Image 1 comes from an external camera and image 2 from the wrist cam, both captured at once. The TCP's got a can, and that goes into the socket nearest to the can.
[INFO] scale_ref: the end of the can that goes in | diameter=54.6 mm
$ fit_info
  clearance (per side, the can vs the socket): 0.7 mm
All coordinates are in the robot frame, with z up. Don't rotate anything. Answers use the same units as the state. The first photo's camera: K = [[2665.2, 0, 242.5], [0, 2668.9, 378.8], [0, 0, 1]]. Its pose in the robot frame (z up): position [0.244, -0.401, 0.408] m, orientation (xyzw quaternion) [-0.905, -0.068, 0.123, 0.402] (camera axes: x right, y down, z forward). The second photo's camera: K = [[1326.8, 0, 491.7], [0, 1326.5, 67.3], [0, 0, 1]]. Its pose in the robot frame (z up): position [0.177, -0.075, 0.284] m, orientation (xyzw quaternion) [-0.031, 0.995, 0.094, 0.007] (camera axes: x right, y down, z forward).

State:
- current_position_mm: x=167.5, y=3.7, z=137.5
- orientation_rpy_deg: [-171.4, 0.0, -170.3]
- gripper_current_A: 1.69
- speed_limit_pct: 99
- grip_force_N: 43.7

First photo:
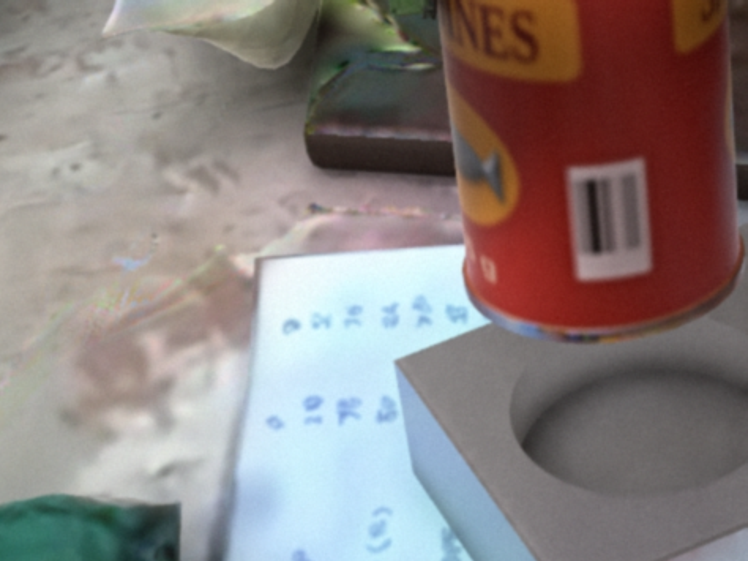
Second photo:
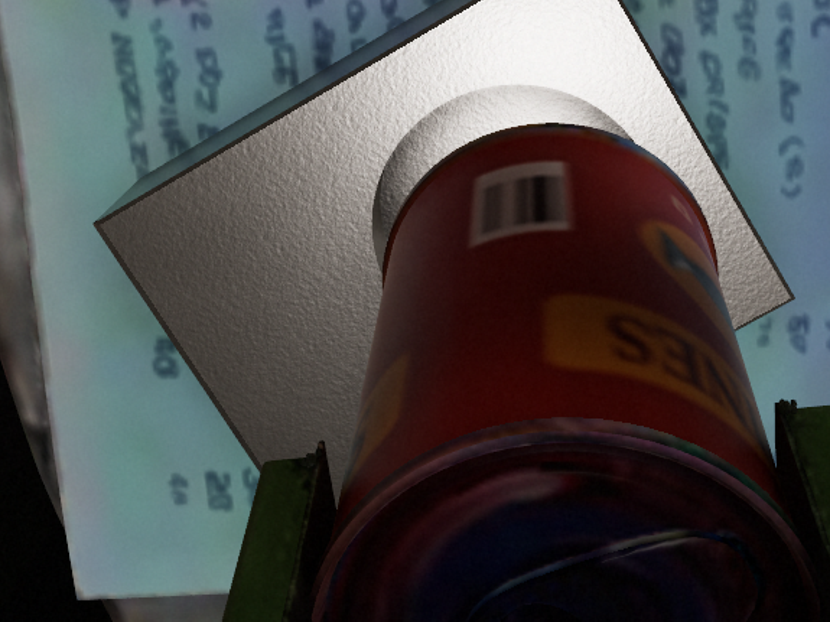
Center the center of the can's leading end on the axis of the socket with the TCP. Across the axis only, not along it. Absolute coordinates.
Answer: x=172.7, y=7.5, z=137.5
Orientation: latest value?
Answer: [-171.4, 0.0, -170.3]
